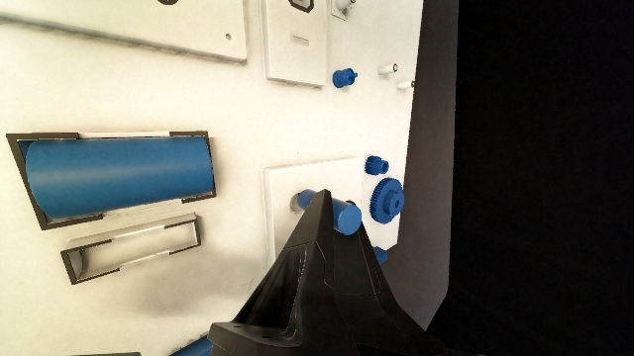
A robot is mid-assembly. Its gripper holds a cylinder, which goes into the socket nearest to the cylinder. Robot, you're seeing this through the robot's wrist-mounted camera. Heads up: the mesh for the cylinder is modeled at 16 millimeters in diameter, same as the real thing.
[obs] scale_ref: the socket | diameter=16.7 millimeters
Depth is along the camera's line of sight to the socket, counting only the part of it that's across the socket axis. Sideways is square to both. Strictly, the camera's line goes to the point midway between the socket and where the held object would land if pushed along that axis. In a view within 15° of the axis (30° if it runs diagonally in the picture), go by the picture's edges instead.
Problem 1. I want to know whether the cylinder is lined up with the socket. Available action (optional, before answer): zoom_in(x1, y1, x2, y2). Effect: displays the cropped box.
zoom_in(250, 110, 400, 260)
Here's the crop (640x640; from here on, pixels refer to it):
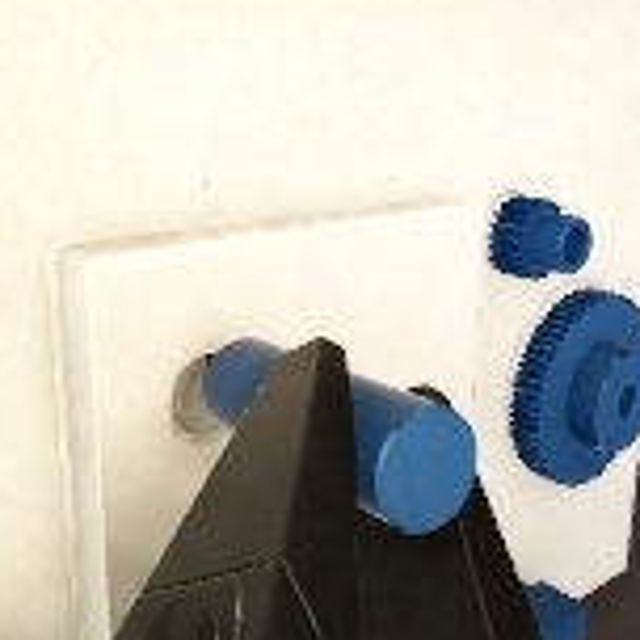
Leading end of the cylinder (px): (244, 383)
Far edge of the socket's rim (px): (238, 409)
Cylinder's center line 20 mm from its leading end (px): (305, 412)
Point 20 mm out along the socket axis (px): (270, 427)
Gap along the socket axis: 21.4 mm
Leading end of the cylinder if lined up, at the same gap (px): (275, 429)
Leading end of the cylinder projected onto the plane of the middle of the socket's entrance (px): (179, 351)

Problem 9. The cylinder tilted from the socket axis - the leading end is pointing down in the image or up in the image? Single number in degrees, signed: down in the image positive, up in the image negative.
0

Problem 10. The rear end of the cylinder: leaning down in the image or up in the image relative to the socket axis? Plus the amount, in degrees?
0°

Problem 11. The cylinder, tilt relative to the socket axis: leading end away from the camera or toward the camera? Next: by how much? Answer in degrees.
Away, 9°

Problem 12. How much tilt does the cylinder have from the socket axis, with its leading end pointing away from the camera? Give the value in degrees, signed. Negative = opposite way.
+9

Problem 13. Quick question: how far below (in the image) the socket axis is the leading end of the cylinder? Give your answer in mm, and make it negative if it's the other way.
-4.8

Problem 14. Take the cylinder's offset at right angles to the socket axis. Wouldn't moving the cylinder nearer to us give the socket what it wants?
No
